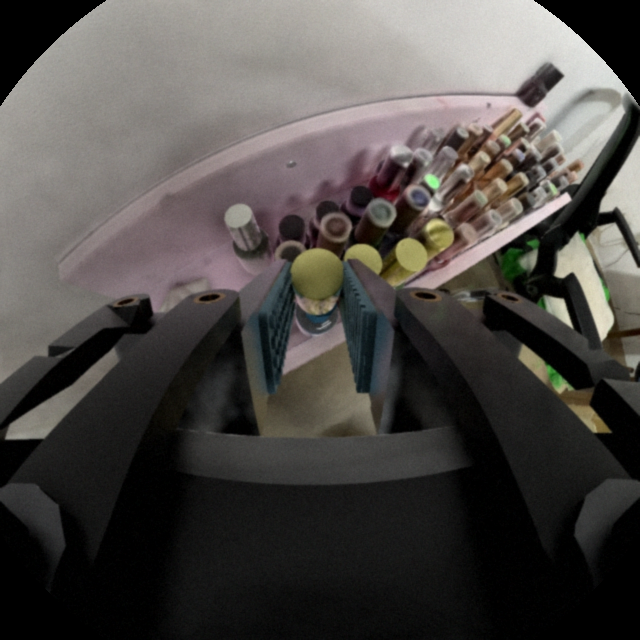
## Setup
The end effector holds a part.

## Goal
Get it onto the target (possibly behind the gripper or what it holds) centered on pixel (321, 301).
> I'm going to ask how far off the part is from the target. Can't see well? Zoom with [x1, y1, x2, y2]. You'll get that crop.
[260, 230, 360, 330]
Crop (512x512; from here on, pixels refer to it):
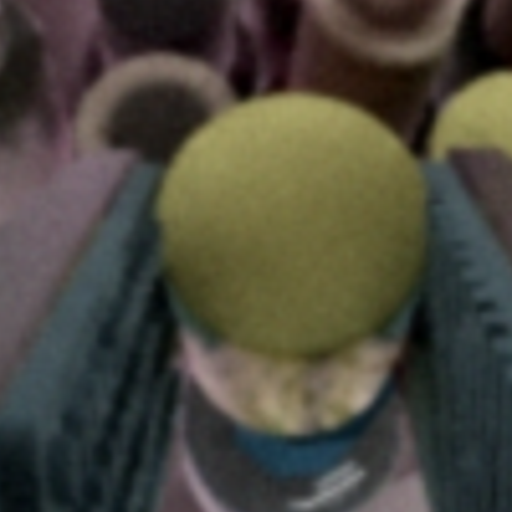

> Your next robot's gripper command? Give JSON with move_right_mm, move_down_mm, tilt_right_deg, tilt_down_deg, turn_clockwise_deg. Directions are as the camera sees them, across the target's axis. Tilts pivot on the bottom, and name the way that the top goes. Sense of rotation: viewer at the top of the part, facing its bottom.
{"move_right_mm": 2.4, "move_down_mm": 3.4, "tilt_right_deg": 3, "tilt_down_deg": 1, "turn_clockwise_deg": 0}

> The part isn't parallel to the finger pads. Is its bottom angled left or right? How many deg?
Left, 1°

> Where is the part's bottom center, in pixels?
x=292, y=329

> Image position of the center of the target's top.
x=315, y=367

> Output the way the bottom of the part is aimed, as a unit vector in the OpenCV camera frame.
[-0.02, 0.14, 0.99]

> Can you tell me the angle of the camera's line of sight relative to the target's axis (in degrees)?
11°

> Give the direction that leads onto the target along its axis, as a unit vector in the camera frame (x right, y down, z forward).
[-0.07, 0.11, 0.99]

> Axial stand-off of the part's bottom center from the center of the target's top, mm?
Hard to tell from nearly end-on: probably 0 to 8 mm. A side view would help.

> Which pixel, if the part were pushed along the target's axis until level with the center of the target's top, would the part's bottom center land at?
x=290, y=334

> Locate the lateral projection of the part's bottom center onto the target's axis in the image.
x=317, y=364

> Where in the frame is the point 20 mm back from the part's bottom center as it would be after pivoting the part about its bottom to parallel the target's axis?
x=305, y=280
